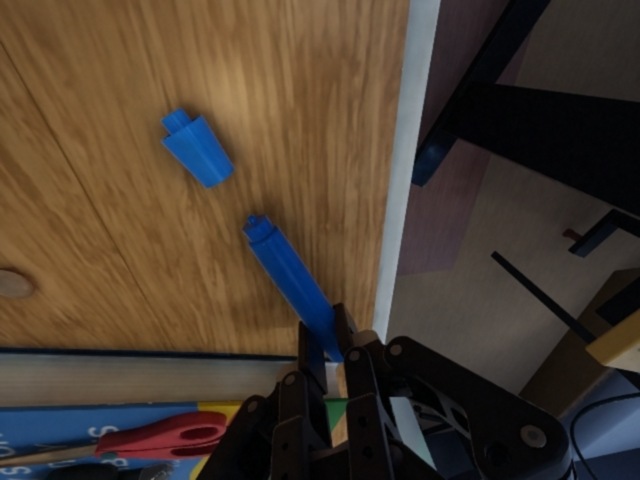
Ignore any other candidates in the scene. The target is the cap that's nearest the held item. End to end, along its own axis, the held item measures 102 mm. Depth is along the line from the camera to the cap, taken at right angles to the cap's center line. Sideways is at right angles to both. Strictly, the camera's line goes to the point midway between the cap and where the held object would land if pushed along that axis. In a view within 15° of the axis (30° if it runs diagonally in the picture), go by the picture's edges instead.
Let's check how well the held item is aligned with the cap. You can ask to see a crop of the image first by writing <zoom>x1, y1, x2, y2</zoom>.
<zoom>170, 100, 320, 250</zoom>
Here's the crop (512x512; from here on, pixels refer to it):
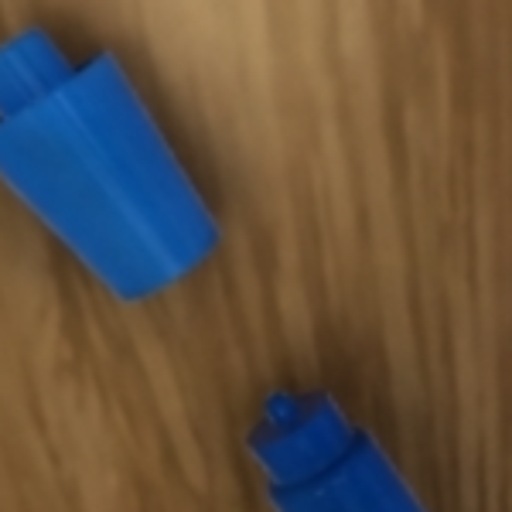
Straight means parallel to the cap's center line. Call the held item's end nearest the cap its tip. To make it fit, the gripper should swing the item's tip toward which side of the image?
Left
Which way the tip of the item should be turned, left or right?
It should be turned to the left.
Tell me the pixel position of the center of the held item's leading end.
[271, 394]
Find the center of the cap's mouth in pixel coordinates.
[171, 265]
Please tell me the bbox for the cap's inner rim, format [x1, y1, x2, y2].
[126, 233, 216, 298]
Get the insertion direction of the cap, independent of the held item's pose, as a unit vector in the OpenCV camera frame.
[-0.44, -0.70, -0.55]
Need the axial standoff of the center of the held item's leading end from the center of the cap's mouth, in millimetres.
19
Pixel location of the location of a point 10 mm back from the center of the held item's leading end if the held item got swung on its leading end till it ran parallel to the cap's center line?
[314, 450]
